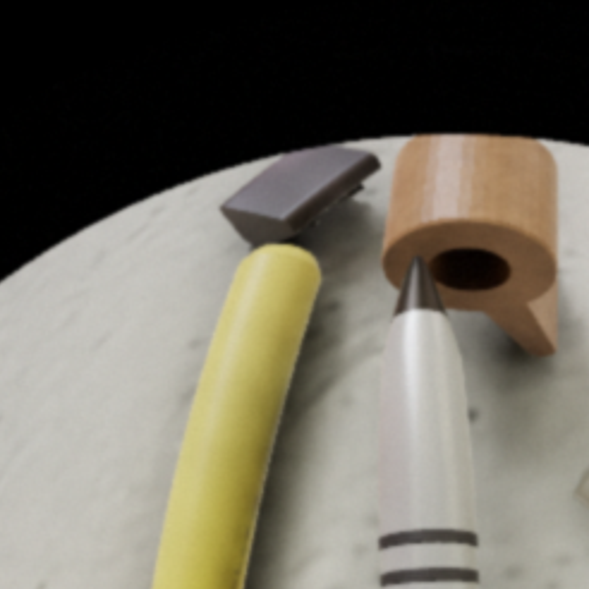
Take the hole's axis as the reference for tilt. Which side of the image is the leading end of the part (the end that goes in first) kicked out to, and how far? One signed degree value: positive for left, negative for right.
5°

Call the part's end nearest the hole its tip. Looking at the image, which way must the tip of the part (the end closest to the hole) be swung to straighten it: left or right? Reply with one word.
right

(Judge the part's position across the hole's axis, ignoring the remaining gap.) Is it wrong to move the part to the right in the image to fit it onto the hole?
No

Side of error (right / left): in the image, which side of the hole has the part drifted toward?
Left

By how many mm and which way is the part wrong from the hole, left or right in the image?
6.0 mm left

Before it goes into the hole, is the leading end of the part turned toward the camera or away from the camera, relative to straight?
toward

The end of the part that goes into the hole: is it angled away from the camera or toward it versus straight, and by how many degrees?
Toward the camera, 5°

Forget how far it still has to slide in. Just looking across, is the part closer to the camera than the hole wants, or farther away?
closer
